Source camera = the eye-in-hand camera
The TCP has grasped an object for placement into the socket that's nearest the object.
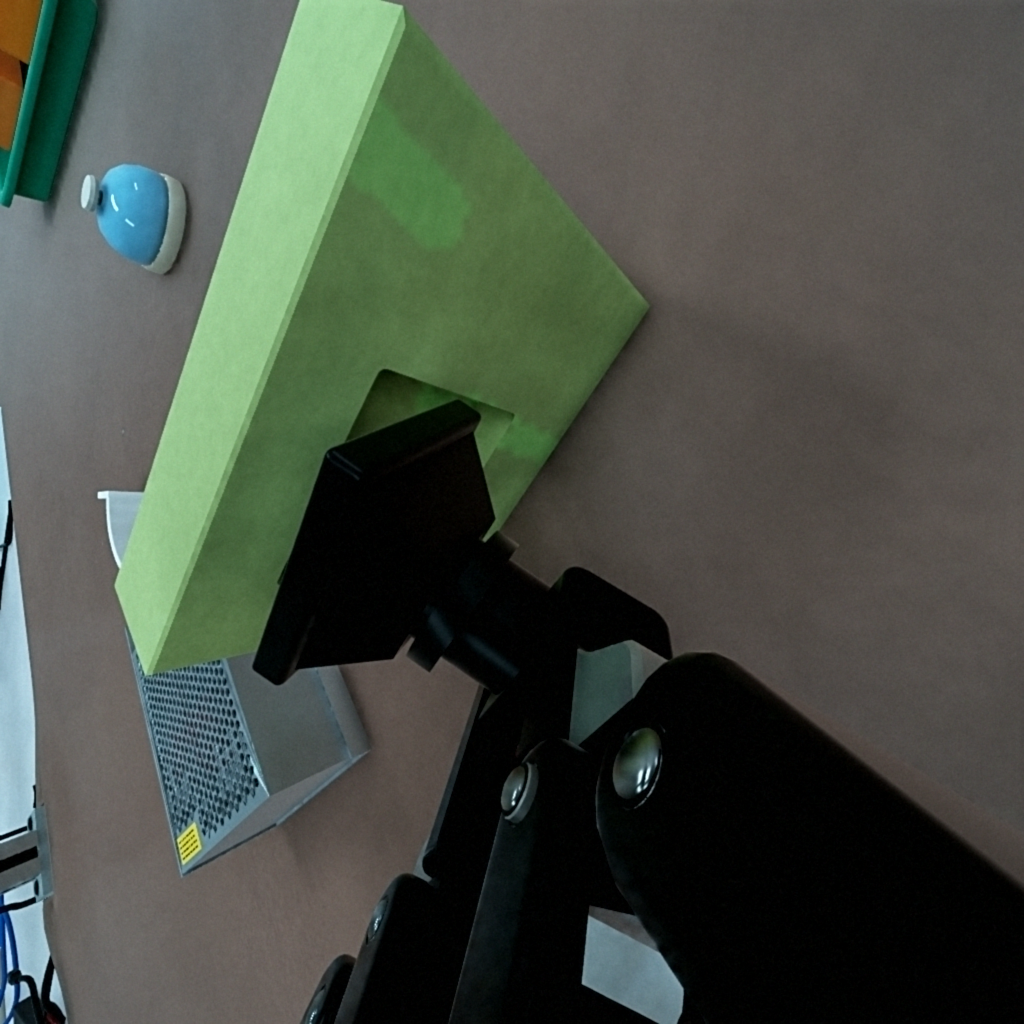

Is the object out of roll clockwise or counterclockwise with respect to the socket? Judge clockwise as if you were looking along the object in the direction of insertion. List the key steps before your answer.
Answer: Across its leading end, its midline runs from (321, 608) to (405, 414)
Matched to the socket, that would run from (307, 618) to (418, 411)
So it's rolled about 10° counterclockwise
Final answer: Counterclockwise

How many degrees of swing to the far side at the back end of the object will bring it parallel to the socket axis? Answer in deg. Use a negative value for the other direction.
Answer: -21

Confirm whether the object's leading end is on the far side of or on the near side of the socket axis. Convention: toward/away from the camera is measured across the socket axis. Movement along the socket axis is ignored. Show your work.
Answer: Leading end at (357, 525), socket at (405, 493)
Gap along the axis ≈ 13.3 mm
Pushed straight in, it lands at (326, 483)
Its miss has a component of 54.1 px to the near side
Scale that way ≈ 2.96 px/mm
Offset = 54.1 / 2.96 = 18.3 mm
Final answer: Near side

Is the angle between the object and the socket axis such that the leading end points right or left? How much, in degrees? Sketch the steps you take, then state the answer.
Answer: Leading end at (357, 525)
30 mm back along its center line: (483, 616)
If it were straight, that would be at (445, 643)
The difference has a component of 44.6 px right
At about 5.84 px/mm, that's 44.6 / 5.84 = 7.6 mm
Its back end leans asin(7.6 / 30) = 15° that way, so its leading end points left
Final answer: Left, 15 degrees

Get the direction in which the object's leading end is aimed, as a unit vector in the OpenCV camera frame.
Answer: [-0.82, -0.57, 0.06]

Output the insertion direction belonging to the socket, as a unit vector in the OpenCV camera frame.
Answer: [-0.63, -0.63, 0.45]

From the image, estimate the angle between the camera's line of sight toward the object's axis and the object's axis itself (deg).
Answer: 73 degrees

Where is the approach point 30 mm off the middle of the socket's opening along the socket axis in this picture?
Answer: (478, 578)

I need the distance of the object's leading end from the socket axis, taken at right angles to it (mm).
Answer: 21.9 mm
